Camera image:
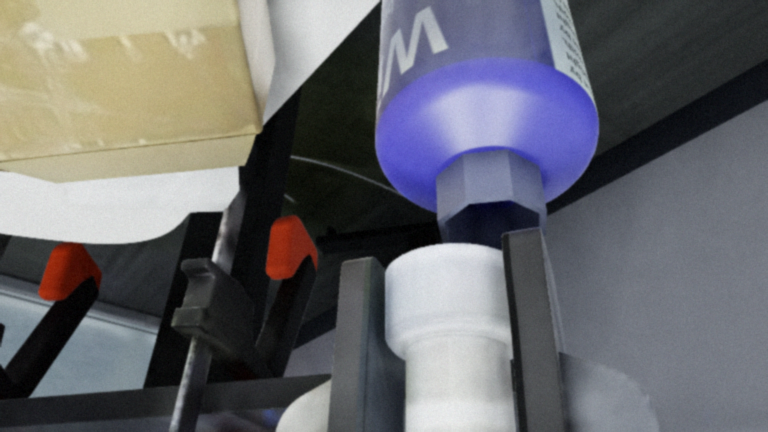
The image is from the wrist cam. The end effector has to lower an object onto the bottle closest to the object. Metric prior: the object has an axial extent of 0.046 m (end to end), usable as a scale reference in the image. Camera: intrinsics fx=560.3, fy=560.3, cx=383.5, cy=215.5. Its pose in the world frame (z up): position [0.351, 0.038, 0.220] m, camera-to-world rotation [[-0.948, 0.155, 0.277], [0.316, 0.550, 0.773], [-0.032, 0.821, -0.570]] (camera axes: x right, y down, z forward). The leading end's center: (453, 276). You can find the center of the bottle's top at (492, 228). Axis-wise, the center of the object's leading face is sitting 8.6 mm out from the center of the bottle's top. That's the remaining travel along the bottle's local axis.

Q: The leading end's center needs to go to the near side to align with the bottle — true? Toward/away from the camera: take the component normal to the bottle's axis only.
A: Yes
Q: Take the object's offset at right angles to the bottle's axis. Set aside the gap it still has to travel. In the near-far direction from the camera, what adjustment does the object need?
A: Move it nearer the camera.
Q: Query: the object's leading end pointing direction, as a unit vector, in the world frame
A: [-0.01, -0.03, -1.00]
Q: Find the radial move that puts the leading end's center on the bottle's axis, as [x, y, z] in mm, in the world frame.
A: [-9.1, -2.9, 0.0]
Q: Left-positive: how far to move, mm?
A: -8.5 mm
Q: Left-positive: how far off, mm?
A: 8.5 mm
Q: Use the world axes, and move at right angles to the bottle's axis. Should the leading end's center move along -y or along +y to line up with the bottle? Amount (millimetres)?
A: 2.9 mm -y
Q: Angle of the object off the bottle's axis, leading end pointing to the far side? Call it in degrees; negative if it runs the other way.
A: -2
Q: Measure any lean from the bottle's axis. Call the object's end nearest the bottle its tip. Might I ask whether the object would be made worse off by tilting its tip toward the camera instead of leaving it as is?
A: Yes
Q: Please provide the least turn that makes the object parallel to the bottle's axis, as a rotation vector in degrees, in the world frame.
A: [2, -1, 0]
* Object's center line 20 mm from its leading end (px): (457, 371)
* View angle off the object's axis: 63°
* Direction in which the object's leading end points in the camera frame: [0.03, -0.84, 0.54]
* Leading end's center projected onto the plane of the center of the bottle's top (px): (452, 242)
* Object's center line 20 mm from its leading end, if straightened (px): (458, 370)
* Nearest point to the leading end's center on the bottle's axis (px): (495, 264)
